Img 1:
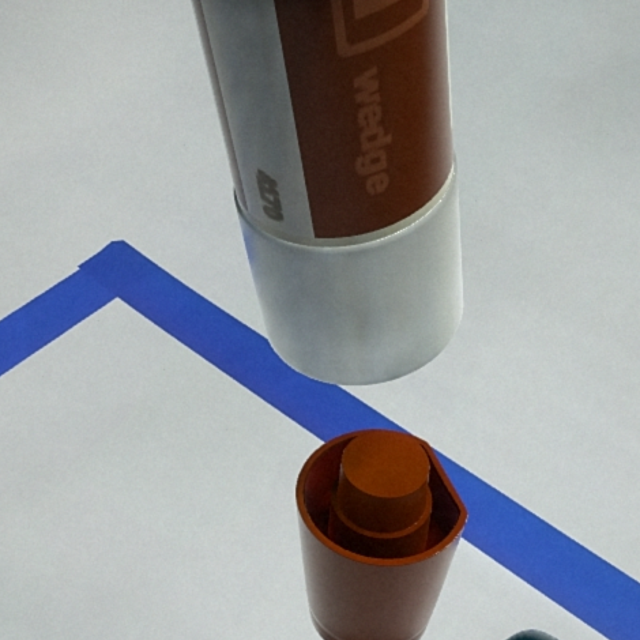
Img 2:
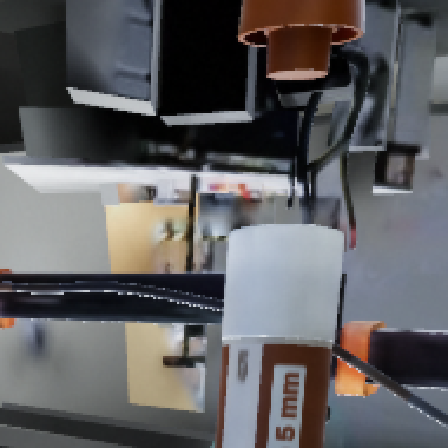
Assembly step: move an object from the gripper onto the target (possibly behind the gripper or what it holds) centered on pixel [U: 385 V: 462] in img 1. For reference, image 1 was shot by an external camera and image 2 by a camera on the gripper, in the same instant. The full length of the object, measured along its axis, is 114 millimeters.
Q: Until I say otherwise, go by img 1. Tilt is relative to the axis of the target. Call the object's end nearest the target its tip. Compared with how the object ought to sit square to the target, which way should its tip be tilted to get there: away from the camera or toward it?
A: Toward it
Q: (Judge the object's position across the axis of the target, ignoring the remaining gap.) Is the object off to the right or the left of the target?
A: It's off to the left.
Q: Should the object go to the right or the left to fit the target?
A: It should go to the right.
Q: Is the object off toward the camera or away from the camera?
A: toward the camera
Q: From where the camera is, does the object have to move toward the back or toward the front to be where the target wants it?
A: back
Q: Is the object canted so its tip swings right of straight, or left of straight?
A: Right
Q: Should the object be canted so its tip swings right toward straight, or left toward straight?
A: Left
